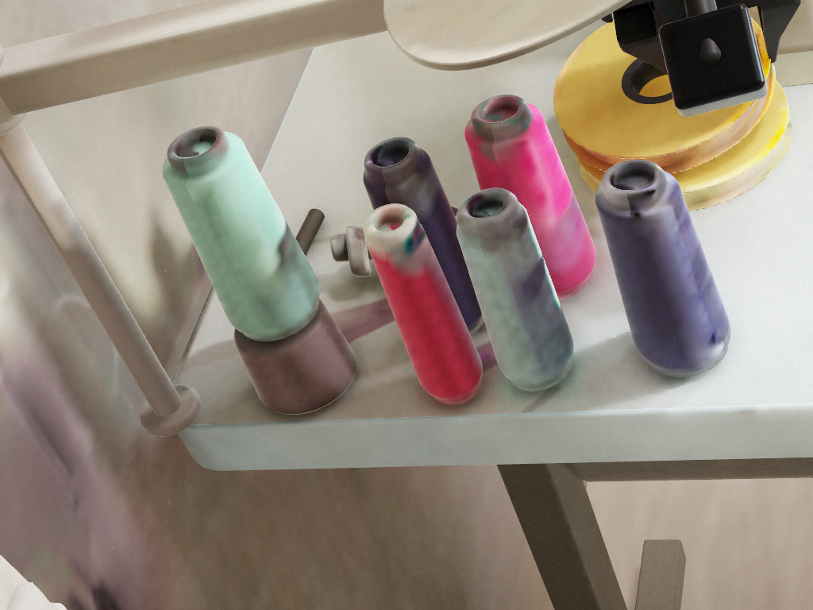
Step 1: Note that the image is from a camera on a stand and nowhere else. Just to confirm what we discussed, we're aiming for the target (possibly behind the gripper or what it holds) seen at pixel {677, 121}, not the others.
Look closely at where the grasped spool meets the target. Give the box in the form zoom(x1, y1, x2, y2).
zoom(430, 0, 800, 370)
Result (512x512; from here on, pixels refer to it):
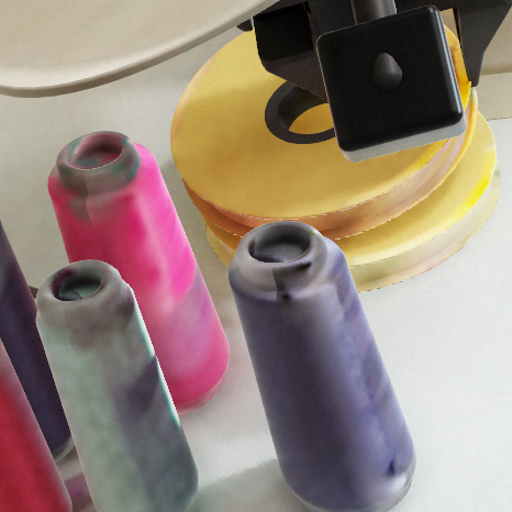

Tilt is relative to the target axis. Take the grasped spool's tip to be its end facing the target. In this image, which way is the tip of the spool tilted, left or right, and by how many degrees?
Right, 4 degrees

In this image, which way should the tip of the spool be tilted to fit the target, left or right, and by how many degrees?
Left, 4 degrees

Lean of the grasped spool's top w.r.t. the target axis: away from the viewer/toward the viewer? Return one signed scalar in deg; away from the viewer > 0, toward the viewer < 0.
-7

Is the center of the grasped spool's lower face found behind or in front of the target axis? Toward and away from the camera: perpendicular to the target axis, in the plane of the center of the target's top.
behind

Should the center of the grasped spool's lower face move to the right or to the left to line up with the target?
right

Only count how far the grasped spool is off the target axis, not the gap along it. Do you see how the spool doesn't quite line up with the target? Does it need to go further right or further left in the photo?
It needs to go further right.
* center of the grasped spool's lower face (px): (325, 132)
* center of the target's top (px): (342, 167)
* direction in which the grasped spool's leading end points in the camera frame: [0.36, 0.59, 0.72]
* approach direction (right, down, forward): [0.29, 0.70, 0.65]
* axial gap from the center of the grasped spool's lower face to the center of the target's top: 14.0 mm
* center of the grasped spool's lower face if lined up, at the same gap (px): (336, 140)
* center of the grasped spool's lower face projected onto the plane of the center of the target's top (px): (332, 159)
